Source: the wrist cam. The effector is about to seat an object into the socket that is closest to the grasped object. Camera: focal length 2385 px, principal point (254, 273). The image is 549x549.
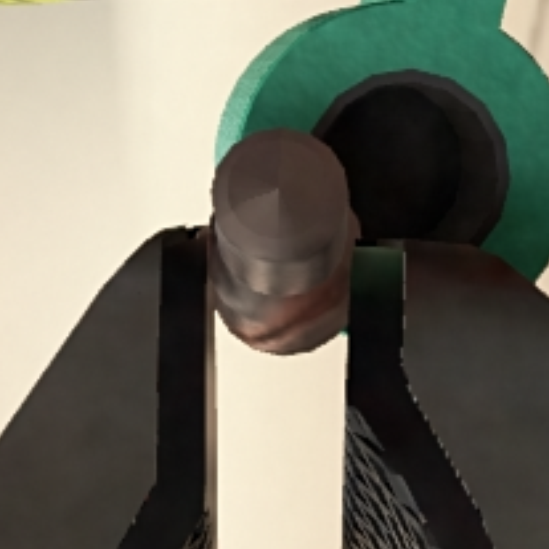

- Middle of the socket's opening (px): (406, 174)
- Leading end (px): (285, 286)
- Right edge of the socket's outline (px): (498, 174)
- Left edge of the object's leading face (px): (210, 289)
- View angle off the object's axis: 14°
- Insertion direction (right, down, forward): [-0.09, -0.09, 0.99]
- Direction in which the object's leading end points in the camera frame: [0.03, 0.25, 0.97]
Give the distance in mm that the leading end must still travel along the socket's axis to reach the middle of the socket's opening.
Unclear from nearly end-on: roughly 0 to 4 mm. A look from the side would help.
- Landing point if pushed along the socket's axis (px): (283, 284)
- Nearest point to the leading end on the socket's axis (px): (410, 175)
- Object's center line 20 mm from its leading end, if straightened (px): (326, 323)
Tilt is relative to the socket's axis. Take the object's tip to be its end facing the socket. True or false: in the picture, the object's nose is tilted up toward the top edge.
False
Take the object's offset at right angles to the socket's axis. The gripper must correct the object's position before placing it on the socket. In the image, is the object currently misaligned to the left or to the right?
To the left
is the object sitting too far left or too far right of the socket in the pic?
too far left
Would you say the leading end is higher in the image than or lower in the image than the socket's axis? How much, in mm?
Lower, 6.6 mm
